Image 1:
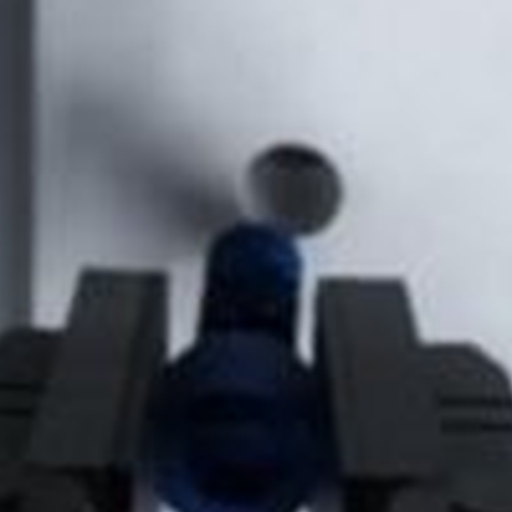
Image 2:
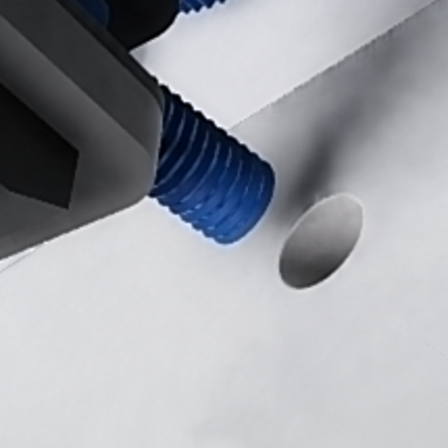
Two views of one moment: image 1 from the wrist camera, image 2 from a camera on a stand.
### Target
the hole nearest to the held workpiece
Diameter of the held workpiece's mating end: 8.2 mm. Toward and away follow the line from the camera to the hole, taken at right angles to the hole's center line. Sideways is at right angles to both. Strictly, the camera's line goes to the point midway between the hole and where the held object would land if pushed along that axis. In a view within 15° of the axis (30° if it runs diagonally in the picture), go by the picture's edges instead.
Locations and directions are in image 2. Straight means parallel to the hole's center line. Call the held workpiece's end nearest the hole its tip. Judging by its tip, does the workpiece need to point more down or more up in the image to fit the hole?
down

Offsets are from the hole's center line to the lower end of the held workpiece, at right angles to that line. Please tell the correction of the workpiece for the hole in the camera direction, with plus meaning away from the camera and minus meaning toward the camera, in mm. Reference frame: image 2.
-4.7 mm
